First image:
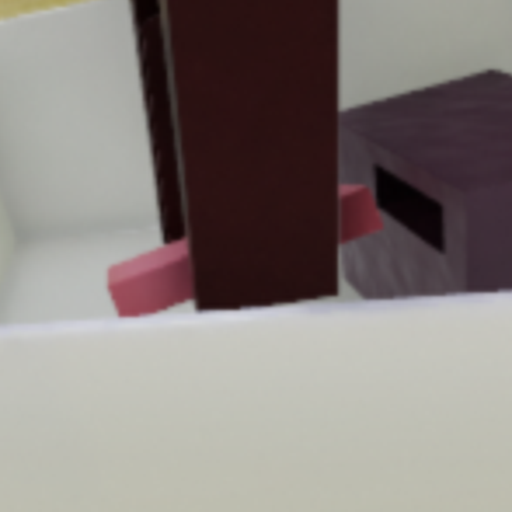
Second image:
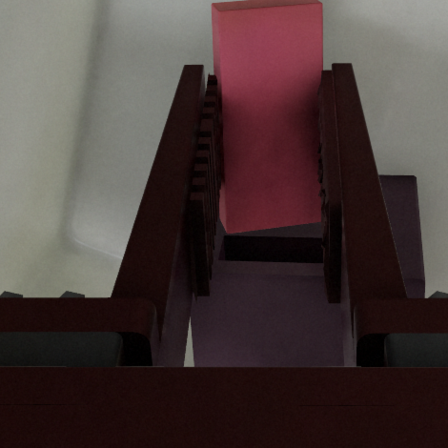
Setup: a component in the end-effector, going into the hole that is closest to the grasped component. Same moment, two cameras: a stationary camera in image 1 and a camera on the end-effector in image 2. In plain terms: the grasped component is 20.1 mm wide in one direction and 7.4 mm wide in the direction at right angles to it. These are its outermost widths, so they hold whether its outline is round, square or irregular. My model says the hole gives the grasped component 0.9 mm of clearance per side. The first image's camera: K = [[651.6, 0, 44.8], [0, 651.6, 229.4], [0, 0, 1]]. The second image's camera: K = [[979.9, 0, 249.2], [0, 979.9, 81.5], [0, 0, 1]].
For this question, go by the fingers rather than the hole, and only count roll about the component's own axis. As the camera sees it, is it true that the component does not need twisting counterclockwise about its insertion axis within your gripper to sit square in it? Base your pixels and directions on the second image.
Yes

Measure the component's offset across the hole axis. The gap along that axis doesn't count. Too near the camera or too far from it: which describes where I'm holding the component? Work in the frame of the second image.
Too near the camera.

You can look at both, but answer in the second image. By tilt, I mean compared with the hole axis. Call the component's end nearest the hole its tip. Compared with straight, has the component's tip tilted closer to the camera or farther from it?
Closer to the camera.

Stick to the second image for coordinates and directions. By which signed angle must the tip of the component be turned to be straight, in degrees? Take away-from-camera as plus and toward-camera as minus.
+7°

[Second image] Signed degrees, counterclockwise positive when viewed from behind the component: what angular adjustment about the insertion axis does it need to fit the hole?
-20

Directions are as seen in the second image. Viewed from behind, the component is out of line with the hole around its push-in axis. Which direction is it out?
Counterclockwise
